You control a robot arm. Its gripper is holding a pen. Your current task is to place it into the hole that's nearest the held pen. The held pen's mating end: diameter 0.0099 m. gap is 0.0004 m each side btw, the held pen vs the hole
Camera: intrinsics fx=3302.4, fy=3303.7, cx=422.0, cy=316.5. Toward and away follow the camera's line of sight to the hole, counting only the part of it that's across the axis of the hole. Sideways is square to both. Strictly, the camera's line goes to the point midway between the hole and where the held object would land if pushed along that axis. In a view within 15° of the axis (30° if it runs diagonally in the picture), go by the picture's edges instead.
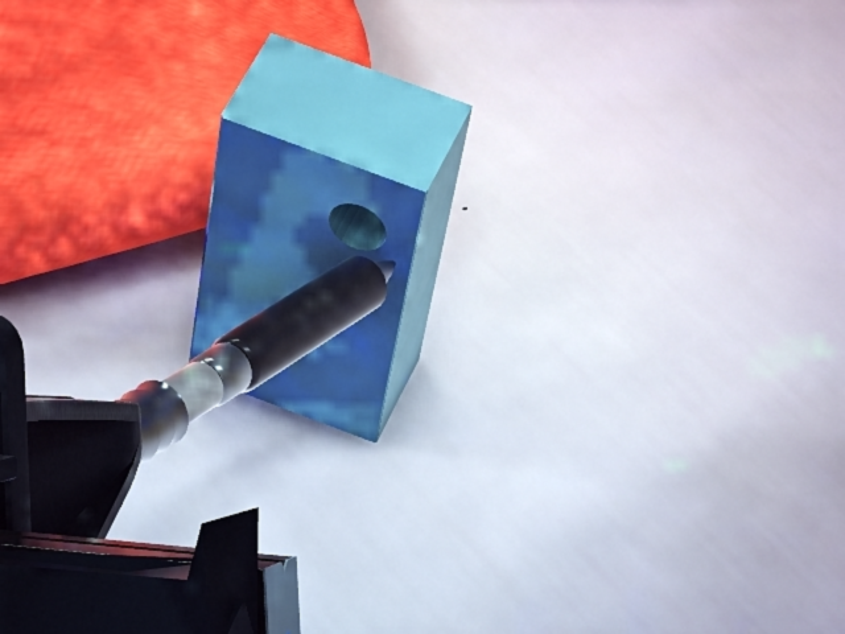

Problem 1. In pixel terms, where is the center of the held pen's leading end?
(393, 263)
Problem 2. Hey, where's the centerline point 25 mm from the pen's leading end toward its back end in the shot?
(318, 311)
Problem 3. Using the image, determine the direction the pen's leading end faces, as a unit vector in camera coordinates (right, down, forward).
[0.49, -0.33, 0.80]
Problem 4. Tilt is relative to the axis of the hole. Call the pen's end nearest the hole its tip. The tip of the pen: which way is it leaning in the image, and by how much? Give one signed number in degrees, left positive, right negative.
-17°
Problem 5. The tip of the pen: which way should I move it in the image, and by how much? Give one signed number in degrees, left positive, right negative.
17°
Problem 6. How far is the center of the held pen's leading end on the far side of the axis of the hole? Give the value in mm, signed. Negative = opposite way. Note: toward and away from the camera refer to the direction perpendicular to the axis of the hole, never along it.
+3
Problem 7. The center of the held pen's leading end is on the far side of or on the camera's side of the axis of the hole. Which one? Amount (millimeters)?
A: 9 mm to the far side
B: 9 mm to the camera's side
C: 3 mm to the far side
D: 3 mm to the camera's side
C
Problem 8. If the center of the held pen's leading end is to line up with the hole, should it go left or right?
left
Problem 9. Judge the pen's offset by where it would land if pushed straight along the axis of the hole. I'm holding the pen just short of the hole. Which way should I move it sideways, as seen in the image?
Left.
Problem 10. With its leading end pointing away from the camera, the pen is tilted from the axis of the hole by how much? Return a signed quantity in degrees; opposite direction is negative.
+15
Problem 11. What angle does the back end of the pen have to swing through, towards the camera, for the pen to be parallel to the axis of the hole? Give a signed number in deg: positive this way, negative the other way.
-15
